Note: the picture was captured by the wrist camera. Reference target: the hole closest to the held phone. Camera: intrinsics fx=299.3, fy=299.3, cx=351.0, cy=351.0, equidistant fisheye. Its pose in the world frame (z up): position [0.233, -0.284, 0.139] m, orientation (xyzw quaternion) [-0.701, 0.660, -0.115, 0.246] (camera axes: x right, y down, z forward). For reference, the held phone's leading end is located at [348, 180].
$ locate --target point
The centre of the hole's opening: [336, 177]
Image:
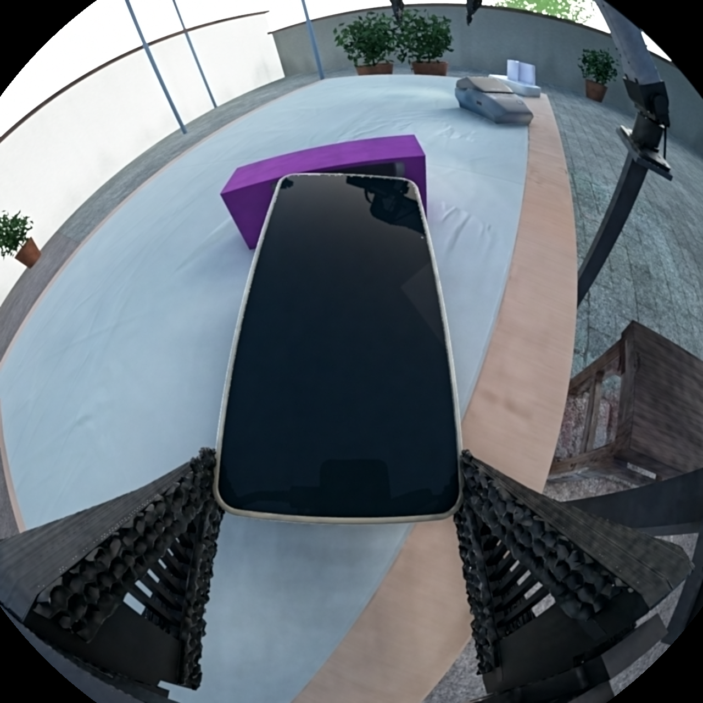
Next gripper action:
Tilt the held phone's back end 4° toward the camera, pivoting on its leading end. Roll it 13° counterclockwise, as seen from its back end. Move the held phone 7 mm left and 10 mm away from the camera. Then guide it straight in.
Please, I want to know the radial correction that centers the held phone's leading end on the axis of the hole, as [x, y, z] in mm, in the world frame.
[-1.0, 9.5, -7.8]
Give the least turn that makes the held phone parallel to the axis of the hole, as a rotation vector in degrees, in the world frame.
[0, 4, 1]
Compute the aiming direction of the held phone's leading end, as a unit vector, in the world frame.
[0.99, 0.08, 0.07]
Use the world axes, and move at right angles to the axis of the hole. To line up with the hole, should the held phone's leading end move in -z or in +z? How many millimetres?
-z, 8 mm
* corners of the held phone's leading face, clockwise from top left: [287, 173], [409, 178], [406, 191], [289, 186]
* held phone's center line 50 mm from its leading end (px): [346, 233]
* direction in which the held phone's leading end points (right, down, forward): [0.01, -0.90, 0.44]
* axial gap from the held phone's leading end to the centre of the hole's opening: 22 mm
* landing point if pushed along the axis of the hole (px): [348, 165]
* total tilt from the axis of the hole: 4°
